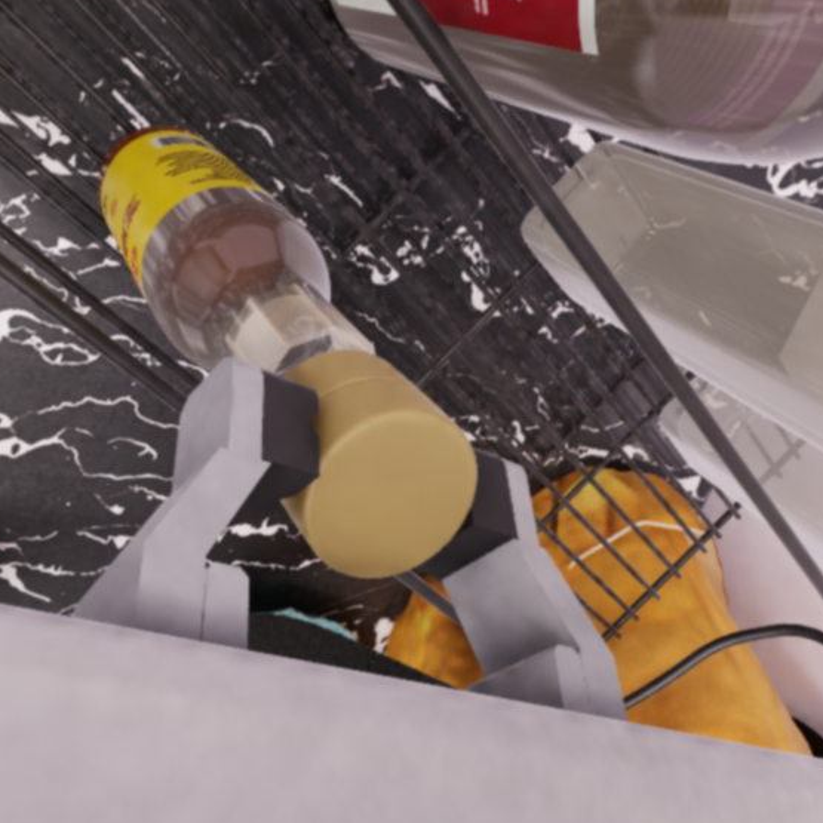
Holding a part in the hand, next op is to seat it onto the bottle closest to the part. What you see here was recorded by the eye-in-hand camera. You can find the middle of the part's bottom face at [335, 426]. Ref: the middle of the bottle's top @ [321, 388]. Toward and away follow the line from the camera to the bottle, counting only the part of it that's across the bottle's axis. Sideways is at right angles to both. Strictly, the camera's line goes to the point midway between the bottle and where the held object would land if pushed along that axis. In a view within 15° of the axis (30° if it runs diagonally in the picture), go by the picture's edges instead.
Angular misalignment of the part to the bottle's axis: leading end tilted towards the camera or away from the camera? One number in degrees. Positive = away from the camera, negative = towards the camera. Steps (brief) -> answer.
Leading end at [335, 426]
20 mm back along its center line: [379, 479]
If it were straight, that would be at [379, 485]
The difference has a component of 4.6 px towards the camera
At about 4.92 px/mm, that's 4.6 / 4.92 = 0.9 mm
Its tail end leans asin(0.9 / 20) = 3° that way, so its leading end points away from the camera
Answer: 3

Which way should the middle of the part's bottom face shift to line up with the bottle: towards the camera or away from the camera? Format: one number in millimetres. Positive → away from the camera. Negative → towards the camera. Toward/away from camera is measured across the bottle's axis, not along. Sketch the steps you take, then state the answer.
Leading end at [335, 426], bottle at [321, 388]
Gap along the axis ≈ 7.1 mm
Pushed straight on, it lands at [321, 409]
Its miss has a component of 16.4 px away from the camera
Scale that way ≈ 4.61 px/mm
Offset = 16.4 / 4.61 = 3.6 mm
Answer: -3.6
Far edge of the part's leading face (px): [376, 479]
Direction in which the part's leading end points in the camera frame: [-0.39, -0.36, 0.85]
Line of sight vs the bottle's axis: 33°
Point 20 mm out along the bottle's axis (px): [363, 441]
